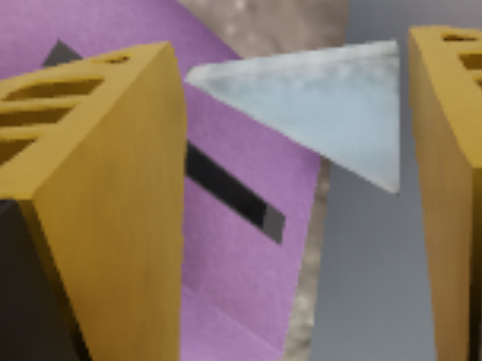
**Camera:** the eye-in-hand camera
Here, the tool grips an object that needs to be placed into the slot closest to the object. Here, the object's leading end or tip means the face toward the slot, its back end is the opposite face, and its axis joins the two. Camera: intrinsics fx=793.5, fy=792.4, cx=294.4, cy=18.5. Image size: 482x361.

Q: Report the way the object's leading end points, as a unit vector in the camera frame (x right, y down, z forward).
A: [-0.61, 0.63, 0.48]

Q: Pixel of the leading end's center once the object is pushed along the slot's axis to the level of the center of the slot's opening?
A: x=202, y=189

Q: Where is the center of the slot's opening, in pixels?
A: x=174, y=148

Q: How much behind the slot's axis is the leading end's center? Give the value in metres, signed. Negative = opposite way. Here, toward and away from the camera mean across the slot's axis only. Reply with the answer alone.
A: 0.001

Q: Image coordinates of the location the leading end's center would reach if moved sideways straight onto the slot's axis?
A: x=267, y=90

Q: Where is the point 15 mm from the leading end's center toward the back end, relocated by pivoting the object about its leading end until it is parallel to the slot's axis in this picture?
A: x=366, y=97

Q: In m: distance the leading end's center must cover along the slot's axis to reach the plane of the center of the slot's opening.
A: 0.025 m

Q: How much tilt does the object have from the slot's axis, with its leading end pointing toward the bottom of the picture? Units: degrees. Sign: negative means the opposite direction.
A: 10.4

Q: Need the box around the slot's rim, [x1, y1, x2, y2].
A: [67, 59, 267, 230]

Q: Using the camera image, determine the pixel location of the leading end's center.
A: x=298, y=135

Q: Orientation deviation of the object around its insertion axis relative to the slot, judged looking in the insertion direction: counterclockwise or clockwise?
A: counterclockwise

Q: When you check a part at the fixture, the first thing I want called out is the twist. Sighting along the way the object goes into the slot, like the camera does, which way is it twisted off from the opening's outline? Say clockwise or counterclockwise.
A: counterclockwise

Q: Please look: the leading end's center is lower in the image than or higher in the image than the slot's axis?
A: Lower

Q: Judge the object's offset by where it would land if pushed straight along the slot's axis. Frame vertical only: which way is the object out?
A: Toward the bottom
